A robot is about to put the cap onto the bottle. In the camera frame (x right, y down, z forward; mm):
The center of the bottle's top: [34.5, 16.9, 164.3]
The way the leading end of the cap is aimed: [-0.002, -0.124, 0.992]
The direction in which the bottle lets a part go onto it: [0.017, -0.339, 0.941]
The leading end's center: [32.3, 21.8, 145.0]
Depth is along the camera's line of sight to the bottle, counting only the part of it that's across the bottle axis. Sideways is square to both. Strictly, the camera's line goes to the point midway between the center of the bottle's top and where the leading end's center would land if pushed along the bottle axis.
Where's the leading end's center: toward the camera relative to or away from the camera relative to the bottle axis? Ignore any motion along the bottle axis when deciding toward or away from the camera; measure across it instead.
toward

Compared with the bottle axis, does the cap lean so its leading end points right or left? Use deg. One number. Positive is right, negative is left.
-6

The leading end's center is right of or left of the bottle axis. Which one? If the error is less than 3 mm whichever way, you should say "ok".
ok

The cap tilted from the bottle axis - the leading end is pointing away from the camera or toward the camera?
away
